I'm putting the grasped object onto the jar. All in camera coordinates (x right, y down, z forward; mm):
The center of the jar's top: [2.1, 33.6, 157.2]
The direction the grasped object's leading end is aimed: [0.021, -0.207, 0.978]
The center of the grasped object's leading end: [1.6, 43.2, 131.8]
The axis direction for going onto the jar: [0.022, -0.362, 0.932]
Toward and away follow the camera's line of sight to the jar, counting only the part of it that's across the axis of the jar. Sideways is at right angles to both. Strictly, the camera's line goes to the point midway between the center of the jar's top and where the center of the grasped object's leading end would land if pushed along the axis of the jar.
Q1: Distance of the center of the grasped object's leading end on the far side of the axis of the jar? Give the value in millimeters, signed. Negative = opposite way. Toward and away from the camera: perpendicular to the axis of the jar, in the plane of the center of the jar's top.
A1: -0.2
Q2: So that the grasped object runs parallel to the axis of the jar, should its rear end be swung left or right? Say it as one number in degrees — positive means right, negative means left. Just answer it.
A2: 0
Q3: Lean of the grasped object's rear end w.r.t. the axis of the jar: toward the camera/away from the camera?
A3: Toward
